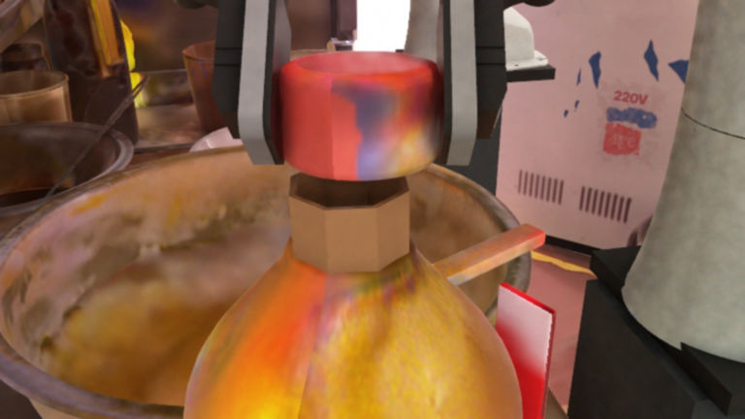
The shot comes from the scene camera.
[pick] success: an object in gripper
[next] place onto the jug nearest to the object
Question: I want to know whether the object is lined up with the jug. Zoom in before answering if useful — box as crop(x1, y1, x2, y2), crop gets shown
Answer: crop(190, 20, 490, 320)
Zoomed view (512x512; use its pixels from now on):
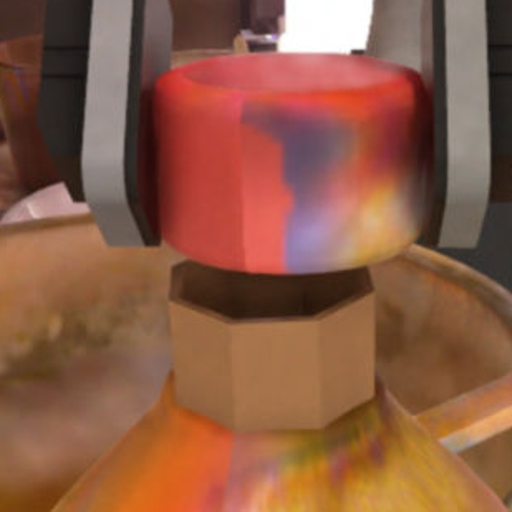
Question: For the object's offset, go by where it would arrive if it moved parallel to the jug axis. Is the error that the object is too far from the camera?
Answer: No
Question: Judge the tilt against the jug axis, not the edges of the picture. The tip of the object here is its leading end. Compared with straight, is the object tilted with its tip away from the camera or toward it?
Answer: It's tilted with its tip toward the camera.
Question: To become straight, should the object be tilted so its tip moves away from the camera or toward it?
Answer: It should be tilted so its tip moves away from the camera.
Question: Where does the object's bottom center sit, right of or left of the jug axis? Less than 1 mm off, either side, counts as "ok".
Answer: right
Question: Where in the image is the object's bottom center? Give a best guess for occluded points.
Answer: (292, 232)
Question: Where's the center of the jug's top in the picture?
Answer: (270, 277)
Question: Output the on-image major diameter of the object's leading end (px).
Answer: 263 px
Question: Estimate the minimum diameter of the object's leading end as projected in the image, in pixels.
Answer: 81 px
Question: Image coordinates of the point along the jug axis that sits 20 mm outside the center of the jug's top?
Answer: (266, 140)
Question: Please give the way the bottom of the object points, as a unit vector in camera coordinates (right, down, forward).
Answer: [0.01, 0.93, 0.38]
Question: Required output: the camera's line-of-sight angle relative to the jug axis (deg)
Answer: 66 degrees
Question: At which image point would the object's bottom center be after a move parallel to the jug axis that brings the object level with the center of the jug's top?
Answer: (293, 284)
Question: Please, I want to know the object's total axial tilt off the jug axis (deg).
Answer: 4 degrees
